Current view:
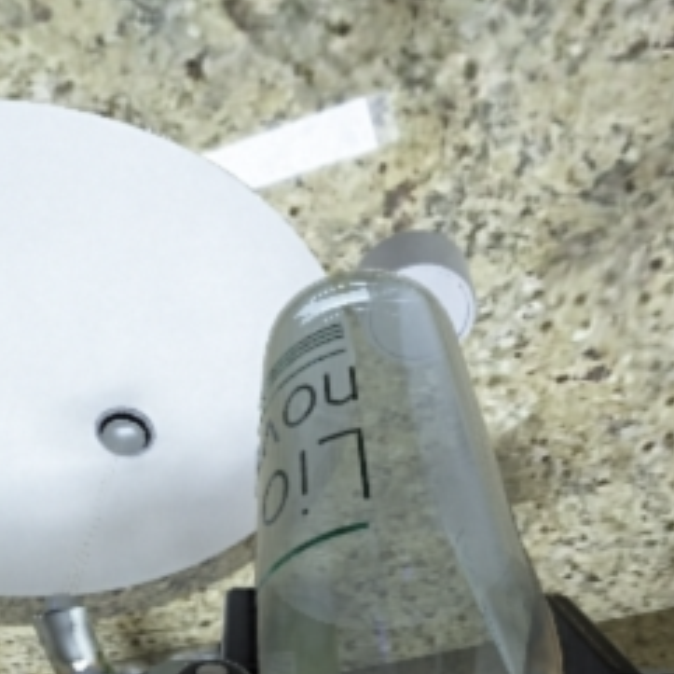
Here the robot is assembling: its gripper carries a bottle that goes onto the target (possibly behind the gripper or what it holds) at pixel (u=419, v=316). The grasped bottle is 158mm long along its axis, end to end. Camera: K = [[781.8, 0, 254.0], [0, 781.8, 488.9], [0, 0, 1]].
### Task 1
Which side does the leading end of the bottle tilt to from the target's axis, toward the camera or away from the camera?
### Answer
Toward
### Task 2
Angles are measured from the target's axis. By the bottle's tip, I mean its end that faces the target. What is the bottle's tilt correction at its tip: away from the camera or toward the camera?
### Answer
The tip needs 5.2° away from the camera.
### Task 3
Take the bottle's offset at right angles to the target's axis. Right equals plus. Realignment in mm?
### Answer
19 mm
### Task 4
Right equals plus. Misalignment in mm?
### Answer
-19 mm
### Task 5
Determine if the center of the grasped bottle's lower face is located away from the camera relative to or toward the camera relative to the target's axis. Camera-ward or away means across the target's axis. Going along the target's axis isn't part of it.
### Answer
Away
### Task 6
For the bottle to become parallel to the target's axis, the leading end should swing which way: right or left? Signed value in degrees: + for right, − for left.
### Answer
-1.3
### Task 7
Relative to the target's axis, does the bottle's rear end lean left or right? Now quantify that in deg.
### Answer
Left, 1.3°
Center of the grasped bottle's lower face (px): (358, 349)
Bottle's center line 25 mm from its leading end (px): (365, 403)
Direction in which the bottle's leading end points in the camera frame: [0.02, -0.71, 0.71]
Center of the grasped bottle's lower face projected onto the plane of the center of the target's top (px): (357, 341)
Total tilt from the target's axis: 5.4°
